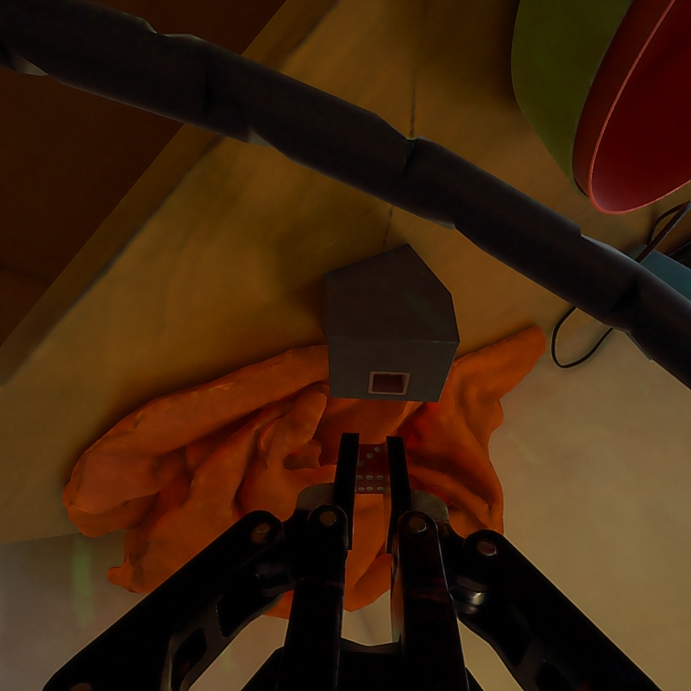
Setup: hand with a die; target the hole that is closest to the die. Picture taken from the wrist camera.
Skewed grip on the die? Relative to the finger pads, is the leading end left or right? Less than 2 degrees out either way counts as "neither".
neither

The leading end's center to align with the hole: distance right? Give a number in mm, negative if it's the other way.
+8.4

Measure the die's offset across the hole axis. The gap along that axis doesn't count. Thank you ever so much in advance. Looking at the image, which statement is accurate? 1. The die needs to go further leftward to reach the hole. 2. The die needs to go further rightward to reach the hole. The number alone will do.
2

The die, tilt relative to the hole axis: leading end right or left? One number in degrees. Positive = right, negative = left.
0

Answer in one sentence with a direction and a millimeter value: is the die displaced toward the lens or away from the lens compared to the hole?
It is displaced 2.6 mm away from the lens.

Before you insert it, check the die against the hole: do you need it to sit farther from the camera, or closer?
Closer

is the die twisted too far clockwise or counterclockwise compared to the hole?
counterclockwise

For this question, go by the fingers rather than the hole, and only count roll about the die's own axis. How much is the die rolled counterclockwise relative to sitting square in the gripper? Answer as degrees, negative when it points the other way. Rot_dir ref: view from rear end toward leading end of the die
+6

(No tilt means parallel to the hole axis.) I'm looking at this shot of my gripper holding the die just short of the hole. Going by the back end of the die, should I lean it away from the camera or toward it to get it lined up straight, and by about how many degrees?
Away from the camera, 15°

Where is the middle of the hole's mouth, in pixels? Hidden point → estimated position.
(388, 383)

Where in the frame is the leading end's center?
(370, 454)

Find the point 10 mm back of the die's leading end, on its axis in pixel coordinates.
(370, 474)

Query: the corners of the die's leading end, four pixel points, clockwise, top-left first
(352, 443), (387, 443), (387, 465), (354, 465)

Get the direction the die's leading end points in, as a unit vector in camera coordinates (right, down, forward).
[0.06, -0.57, 0.82]

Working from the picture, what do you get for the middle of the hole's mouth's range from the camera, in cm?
18.6 cm

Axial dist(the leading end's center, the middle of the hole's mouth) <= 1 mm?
No

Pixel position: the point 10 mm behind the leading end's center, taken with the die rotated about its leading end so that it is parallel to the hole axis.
(370, 478)

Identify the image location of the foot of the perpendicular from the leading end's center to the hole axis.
(390, 452)

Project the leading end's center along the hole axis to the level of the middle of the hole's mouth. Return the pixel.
(370, 386)
